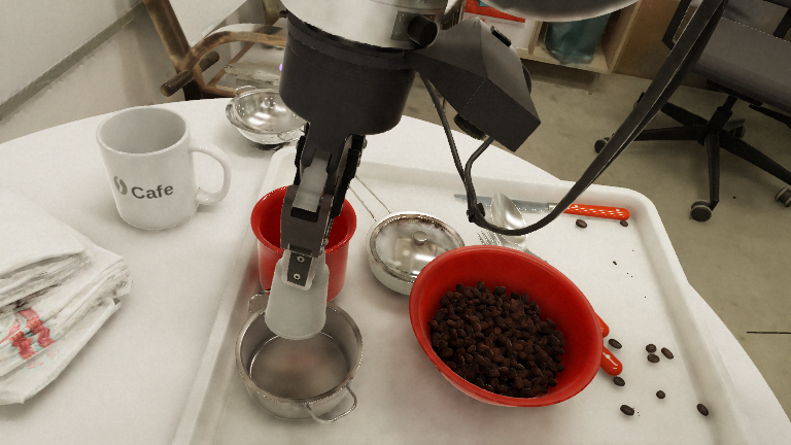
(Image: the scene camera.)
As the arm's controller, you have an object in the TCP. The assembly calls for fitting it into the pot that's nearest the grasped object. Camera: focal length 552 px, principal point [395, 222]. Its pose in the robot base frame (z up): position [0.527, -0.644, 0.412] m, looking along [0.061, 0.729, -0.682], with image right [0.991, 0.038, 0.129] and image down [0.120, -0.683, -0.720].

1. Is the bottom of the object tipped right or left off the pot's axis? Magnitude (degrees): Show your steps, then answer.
Bottom at [295, 317]
20 mm back along its center line: [298, 298]
If it were straight, that would be at [295, 301]
The difference has a component of 2.7 px right
At about 1.34 px/mm, that's 2.7 / 1.34 = 2.0 mm
Its top leans asin(2.0 / 20) = 6° that way, so its bottom points left
Final answer: Left, 6°

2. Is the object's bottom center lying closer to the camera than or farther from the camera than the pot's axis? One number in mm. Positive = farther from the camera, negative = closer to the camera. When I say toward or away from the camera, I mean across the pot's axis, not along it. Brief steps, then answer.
Bottom at [295, 317], pot at [300, 345]
Gap along the axis ≈ 17.0 mm
Pushed straight in, it lands at [295, 330]
Its miss has a component of 15.0 px farther from the camera
Scale that way ≈ 1.06 px/mm
Offset = 15.0 / 1.06 = 14.2 mm
Final answer: 14.2

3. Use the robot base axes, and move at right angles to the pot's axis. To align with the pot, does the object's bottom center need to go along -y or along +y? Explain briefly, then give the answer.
Move right ≈ 4.2 mm, along [0.99, 0.15, 0.00]
Move farther from the camera ≈ -14.1 mm, along [-0.15, 0.99, 0.00]
y: 4.2 × 0.15 + -14.1 × 0.99 = -13.3 mm
Final answer: -y

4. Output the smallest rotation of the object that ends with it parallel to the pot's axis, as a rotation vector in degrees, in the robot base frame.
[9, -4, 0]

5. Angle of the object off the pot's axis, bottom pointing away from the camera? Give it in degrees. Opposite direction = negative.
-9

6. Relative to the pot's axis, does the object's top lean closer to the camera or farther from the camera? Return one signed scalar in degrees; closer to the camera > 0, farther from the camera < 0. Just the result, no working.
-9

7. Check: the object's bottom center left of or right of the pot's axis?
Left

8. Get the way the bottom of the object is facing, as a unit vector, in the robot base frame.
[-0.08, -0.16, -0.98]

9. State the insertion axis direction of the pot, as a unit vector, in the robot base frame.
[0.00, 0.00, -1.00]

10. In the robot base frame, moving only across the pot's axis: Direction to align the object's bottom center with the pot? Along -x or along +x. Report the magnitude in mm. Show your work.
Move right ≈ 4.2 mm, along [0.99, 0.15, 0.00]
Move farther from the camera ≈ -14.1 mm, along [-0.15, 0.99, 0.00]
x: 4.2 × 0.99 + -14.1 × -0.15 = 6.3 mm
Final answer: +x, 6.3 mm
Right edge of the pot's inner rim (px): [357, 344]
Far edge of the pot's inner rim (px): [300, 299]
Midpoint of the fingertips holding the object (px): [302, 266]
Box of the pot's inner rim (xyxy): [240, 299, 357, 398]
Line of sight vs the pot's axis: 34°
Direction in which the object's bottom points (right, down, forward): [-0.21, 0.81, 0.55]
